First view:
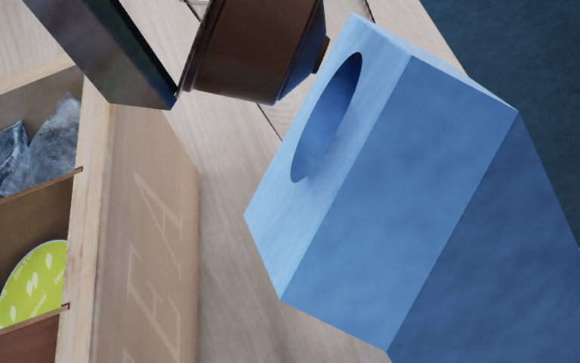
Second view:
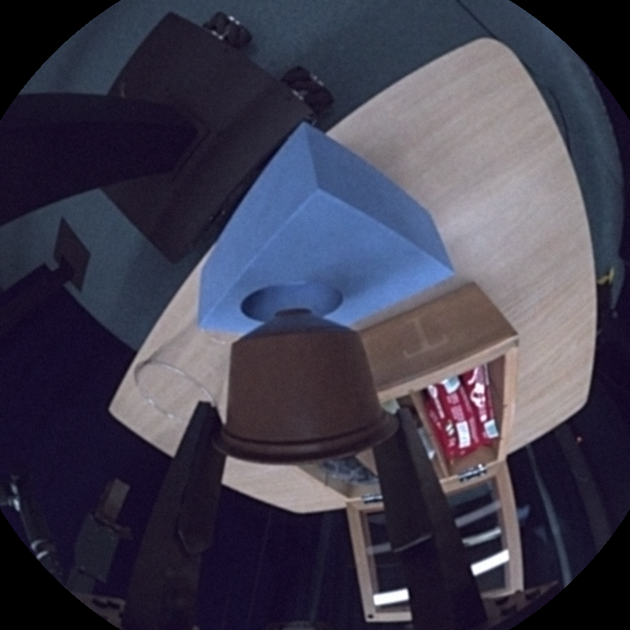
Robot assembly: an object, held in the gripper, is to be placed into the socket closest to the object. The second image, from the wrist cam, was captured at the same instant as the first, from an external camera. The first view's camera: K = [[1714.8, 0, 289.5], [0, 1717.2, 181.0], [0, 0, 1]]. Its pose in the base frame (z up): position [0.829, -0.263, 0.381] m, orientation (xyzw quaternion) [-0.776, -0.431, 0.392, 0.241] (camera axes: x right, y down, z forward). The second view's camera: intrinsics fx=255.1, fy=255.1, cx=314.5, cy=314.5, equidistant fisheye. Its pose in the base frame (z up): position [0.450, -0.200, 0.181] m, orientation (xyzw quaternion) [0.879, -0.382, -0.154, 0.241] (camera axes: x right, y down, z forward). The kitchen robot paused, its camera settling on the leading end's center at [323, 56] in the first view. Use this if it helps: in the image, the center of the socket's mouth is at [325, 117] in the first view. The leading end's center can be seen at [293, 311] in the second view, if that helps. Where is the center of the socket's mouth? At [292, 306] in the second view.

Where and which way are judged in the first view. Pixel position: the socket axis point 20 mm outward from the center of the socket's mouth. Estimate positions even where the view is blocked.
[268, 88]
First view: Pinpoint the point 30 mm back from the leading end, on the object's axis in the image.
[226, 17]
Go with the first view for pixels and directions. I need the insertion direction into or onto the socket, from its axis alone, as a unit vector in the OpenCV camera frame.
[0.87, 0.44, 0.21]
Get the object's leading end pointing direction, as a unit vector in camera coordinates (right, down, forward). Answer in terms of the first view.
[0.93, 0.37, 0.04]
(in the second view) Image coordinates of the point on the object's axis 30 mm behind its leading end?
[303, 411]
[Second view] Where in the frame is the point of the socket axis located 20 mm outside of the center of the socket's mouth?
[296, 351]
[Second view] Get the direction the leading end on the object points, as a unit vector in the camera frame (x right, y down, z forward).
[-0.10, -0.98, 0.16]
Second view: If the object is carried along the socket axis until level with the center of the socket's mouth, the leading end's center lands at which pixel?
[289, 270]
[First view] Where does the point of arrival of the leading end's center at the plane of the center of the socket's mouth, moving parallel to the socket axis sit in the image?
[367, 79]
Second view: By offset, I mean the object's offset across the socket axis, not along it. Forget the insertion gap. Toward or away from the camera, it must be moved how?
Away from the camera
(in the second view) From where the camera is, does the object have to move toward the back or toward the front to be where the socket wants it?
back
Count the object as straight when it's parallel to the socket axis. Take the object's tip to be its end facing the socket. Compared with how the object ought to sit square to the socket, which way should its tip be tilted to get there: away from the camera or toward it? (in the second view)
Away from the camera
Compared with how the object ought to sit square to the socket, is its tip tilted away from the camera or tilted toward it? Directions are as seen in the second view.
Toward it
